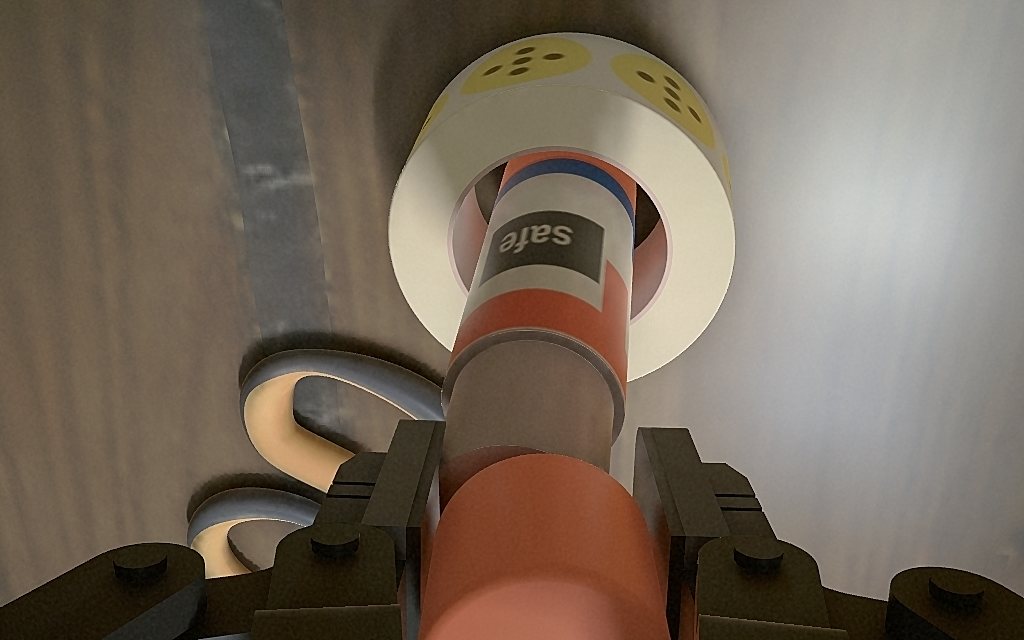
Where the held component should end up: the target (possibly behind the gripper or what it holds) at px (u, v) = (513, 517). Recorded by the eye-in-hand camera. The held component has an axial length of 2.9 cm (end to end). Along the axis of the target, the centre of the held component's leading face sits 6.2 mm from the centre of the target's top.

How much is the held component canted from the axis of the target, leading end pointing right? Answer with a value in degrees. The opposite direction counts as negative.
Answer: -4
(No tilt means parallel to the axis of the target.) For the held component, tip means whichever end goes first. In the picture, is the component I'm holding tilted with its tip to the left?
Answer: Yes
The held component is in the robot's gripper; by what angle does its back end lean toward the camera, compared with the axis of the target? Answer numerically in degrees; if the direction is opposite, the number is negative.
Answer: 17
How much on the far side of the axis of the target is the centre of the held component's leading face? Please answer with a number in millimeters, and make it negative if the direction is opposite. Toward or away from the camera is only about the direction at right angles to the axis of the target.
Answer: -0.5
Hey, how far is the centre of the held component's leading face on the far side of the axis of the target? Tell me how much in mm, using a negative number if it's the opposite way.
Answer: -0.5
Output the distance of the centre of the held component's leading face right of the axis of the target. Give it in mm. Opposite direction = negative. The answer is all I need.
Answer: 4.2
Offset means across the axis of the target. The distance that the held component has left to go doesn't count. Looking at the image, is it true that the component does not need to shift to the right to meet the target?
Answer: Yes
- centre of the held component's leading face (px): (542, 554)
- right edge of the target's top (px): (606, 532)
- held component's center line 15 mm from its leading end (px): (543, 617)
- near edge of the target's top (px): (523, 446)
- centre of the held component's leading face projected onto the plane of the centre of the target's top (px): (546, 520)
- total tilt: 18°
